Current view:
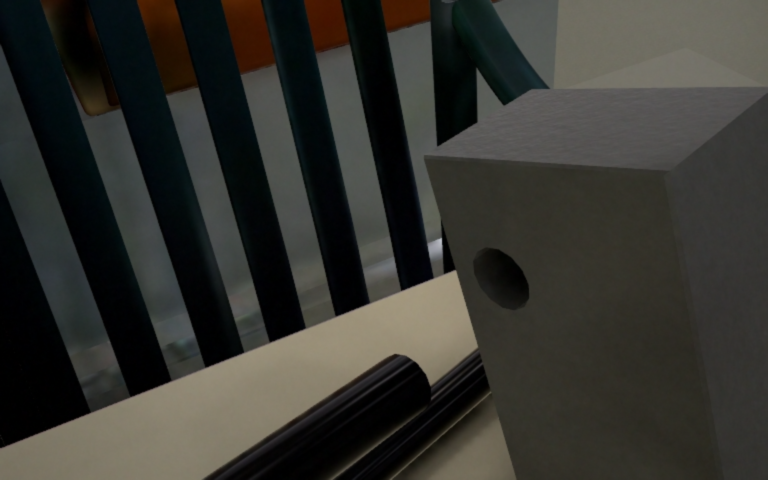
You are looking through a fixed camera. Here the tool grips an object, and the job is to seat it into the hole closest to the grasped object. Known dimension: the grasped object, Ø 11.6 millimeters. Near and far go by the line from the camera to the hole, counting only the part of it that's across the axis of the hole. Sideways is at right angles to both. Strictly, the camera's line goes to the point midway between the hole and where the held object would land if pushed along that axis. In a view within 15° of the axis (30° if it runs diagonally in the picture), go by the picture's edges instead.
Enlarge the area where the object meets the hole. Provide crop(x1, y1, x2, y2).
crop(210, 110, 580, 480)
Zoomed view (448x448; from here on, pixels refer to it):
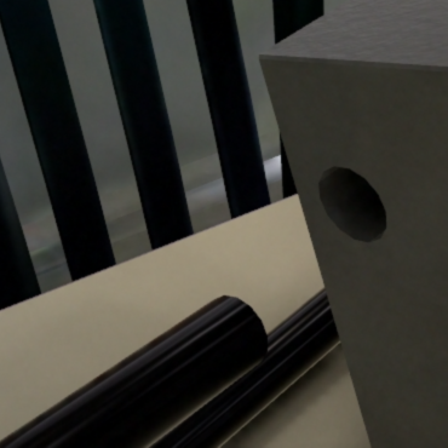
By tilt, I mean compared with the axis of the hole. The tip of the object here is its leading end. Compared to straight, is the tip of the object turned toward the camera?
No
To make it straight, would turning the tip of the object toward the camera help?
Yes
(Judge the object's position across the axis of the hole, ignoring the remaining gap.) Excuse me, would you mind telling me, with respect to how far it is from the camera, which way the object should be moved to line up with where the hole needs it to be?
Nearer the camera
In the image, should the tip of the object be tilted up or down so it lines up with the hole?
up
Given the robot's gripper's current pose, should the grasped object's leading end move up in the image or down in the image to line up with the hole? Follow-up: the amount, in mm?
up, 4.2 mm
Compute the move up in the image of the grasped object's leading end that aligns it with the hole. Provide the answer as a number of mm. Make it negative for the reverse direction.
4.2
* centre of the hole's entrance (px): (351, 204)
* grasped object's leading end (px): (237, 330)
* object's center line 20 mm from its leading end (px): (146, 394)
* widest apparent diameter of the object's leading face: 77 px
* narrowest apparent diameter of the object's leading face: 50 px
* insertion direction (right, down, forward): [0.70, -0.46, 0.55]
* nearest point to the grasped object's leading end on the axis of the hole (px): (232, 297)
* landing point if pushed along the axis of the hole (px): (353, 236)
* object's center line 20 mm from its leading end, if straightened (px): (139, 409)
